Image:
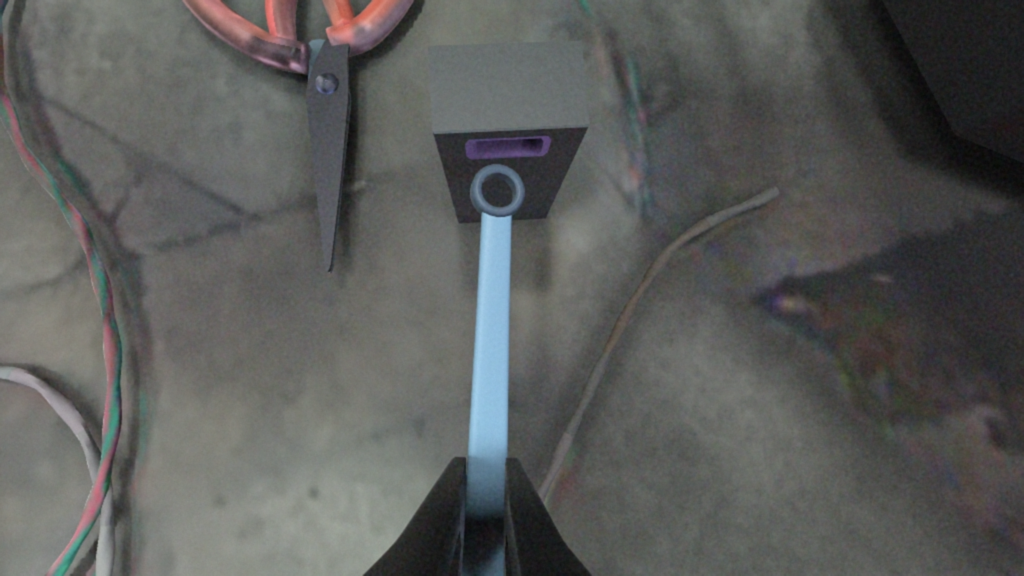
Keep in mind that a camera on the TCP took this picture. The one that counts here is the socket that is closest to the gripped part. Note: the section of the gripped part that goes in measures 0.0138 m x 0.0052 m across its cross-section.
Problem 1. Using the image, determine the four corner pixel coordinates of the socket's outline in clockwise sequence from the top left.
(472, 141), (544, 138), (540, 154), (473, 157)
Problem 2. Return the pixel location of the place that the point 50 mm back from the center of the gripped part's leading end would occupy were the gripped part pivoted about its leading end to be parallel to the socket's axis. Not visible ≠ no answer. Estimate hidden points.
(512, 362)
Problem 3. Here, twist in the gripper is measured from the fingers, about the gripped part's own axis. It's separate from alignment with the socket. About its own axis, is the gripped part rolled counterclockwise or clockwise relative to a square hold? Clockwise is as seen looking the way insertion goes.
Clockwise
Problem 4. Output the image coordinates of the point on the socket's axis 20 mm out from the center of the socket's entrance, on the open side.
(513, 221)
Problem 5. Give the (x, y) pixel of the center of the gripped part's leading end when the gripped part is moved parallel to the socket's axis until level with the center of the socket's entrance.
(496, 145)
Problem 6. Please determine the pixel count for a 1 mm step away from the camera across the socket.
1.7
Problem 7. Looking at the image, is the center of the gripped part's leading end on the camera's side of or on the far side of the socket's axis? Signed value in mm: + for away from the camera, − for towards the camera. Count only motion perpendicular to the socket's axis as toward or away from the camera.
-2.2
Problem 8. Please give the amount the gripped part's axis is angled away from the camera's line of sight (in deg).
68°
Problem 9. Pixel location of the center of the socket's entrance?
(507, 148)
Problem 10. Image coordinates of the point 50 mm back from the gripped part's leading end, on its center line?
(490, 362)
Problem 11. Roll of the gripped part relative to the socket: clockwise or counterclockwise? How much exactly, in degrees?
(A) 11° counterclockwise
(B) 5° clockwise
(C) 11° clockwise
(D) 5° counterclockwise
C
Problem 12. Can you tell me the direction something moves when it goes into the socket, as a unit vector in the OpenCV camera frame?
[-0.07, -0.99, 0.11]
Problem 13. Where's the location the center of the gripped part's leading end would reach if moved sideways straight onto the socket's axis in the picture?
(509, 169)
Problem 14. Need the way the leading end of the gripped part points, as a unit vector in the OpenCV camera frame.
[0.03, -0.99, 0.10]
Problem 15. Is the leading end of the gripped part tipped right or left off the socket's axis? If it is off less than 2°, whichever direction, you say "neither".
Right
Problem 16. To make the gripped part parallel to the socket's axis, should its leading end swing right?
No
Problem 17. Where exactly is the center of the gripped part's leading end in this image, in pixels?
(498, 166)
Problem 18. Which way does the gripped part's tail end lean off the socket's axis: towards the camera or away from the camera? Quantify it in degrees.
0°
